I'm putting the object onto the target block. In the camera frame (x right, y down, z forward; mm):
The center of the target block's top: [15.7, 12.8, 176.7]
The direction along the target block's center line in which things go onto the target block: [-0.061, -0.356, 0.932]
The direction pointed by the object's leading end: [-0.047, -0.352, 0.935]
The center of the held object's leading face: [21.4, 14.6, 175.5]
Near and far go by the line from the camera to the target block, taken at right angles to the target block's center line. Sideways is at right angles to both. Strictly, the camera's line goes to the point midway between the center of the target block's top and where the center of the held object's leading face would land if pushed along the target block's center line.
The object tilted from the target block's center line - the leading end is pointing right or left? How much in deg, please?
Right, 0.7 deg

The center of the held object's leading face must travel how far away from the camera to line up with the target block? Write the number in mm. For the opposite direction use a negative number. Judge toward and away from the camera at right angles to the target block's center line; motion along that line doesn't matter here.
-3.1

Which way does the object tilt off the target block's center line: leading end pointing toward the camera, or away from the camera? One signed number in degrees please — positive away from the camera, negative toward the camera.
0.5

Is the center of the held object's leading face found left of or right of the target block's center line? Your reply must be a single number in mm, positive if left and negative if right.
-4.8
